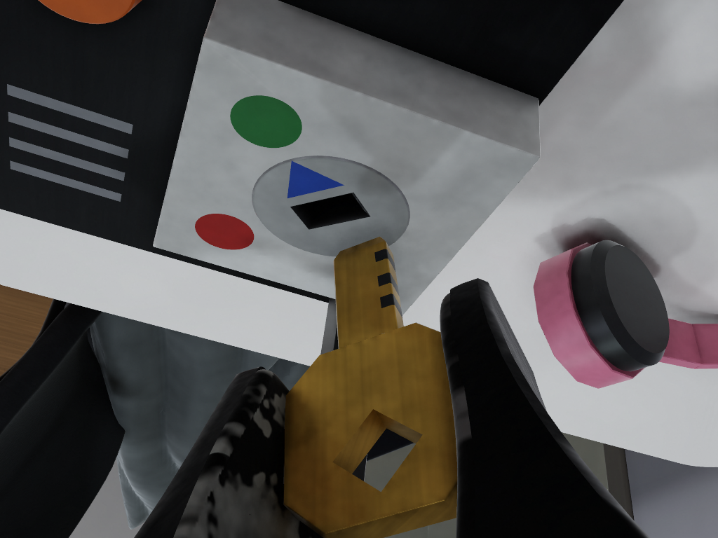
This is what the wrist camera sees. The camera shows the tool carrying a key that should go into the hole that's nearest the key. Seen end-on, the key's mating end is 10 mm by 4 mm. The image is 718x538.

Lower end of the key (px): [362, 247]
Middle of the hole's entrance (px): [330, 211]
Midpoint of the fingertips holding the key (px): [384, 387]
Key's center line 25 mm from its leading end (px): [373, 352]
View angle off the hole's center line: 52 degrees
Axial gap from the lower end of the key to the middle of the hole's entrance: 9 mm
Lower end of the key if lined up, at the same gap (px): [323, 251]
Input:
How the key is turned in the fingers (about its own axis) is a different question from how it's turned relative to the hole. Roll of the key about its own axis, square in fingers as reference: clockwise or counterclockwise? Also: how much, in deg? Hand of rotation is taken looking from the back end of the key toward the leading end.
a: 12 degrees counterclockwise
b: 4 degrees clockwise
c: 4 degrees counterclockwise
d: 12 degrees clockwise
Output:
b
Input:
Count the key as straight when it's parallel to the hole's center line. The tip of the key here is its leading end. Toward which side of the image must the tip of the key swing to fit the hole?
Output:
Right
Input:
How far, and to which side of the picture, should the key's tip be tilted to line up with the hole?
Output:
8° to the right
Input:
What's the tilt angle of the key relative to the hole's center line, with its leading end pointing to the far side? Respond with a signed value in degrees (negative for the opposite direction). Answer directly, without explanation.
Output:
15
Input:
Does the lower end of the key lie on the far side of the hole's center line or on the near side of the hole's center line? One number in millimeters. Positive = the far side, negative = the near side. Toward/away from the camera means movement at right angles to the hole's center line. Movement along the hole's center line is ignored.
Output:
-3
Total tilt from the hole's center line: 17 degrees
